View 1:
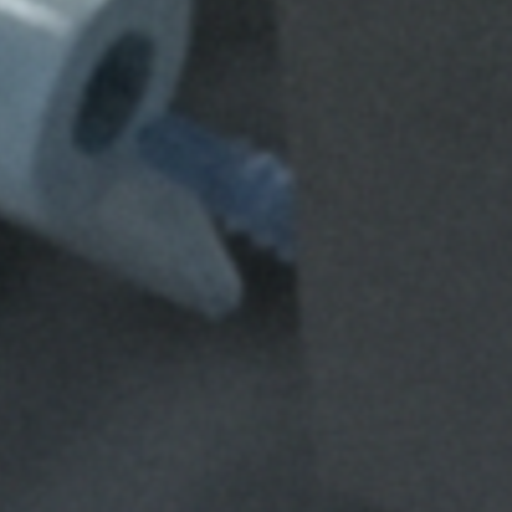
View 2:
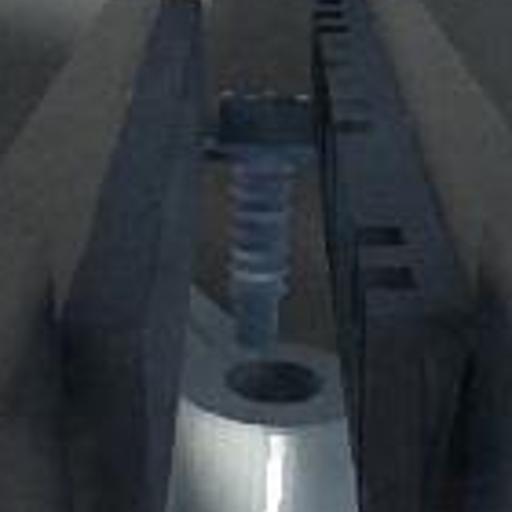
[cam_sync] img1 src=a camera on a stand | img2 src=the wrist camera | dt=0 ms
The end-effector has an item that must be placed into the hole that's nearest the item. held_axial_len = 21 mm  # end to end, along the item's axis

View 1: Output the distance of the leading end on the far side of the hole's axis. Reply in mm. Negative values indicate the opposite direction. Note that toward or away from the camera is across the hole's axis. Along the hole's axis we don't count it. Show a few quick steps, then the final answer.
View 1: leading end at (131, 125), hole at (114, 92)
View 2: leading end at (253, 358), hole at (273, 381)
Let g be the gap along the axis, d the offset away from view 1's camera, and s the offset downward in view 1
s ≈ 1.3 mm
In view 1 it looks 1.6 mm out along the axis: 0.92 g + 0.38 d = 1.6
In view 2 it looks -1.7 mm across the axis (right is positive): -0.68 d + 0.74 s = -1.7
Solving: g = 0.1 mm, d = 3.9 mm
Final answer: 3.9

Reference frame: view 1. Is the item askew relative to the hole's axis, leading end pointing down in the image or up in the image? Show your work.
Leading end at (131, 125)
10 mm back along its center line: (297, 217)
If it were straight, that would be at (300, 200)
The difference has a component of 17.1 px down in the image
At about 19.25 px/mm, that's 17.1 / 19.25 = 0.9 mm
Its rear end leans asin(0.9 / 10) = 5° that way, so its leading end points up in the image
Final answer: up

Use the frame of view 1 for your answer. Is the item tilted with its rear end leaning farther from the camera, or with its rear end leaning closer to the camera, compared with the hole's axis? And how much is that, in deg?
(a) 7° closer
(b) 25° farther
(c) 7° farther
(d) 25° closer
c
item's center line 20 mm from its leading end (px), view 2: (266, 105)
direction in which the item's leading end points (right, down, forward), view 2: [-0.06, 0.99, 0.13]
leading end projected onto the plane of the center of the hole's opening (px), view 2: (253, 359)
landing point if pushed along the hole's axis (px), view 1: (130, 125)

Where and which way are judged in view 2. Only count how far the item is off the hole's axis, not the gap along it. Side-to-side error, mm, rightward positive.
-1.7 mm

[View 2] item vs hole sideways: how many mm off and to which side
1.7 mm, left
